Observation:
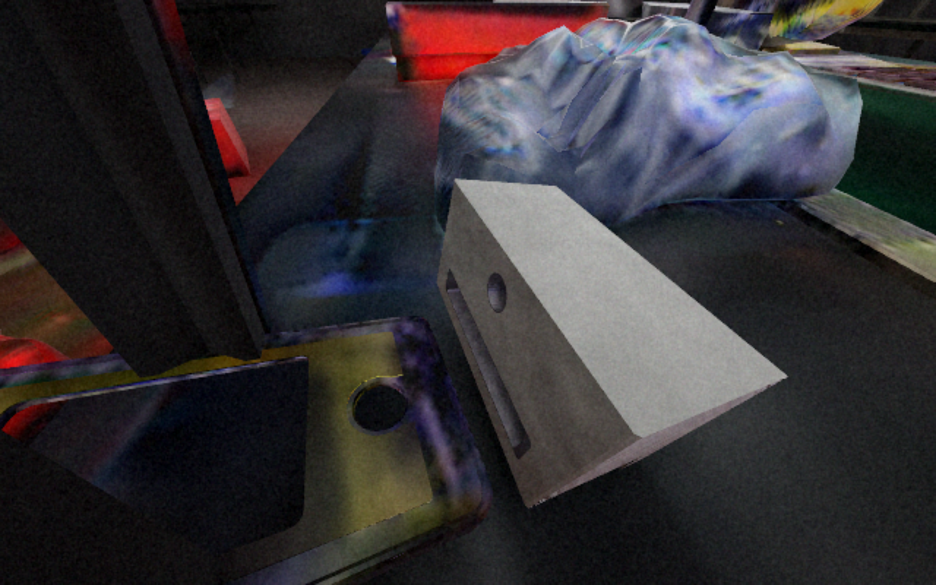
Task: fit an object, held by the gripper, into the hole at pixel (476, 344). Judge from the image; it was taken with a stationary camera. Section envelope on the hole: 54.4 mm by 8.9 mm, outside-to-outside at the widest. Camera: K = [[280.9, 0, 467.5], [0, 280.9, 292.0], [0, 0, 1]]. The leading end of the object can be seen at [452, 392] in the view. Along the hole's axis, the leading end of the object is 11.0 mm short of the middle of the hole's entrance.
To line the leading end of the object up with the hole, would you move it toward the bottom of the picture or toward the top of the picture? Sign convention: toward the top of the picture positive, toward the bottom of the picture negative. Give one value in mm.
10.7
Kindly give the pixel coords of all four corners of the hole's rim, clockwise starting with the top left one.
[451, 272], [526, 435], [513, 449], [447, 291]
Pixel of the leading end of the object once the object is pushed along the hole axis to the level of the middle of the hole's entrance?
[492, 382]
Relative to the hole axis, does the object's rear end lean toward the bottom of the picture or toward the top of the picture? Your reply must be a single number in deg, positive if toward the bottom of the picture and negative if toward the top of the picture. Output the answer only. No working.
1
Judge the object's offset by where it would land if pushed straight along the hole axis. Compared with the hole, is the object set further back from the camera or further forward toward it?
Further forward
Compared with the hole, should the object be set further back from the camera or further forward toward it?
Further back
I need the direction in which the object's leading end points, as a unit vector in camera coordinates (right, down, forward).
[0.91, -0.10, 0.39]
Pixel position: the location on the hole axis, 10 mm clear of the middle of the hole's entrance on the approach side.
[443, 350]
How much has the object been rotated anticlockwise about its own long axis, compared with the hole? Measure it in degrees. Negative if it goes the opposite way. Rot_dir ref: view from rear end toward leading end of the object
5
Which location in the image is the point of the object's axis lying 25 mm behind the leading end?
[341, 420]
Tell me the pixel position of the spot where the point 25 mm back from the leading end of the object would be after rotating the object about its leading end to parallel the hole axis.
[341, 418]
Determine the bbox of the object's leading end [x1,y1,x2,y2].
[425, 315, 499, 512]
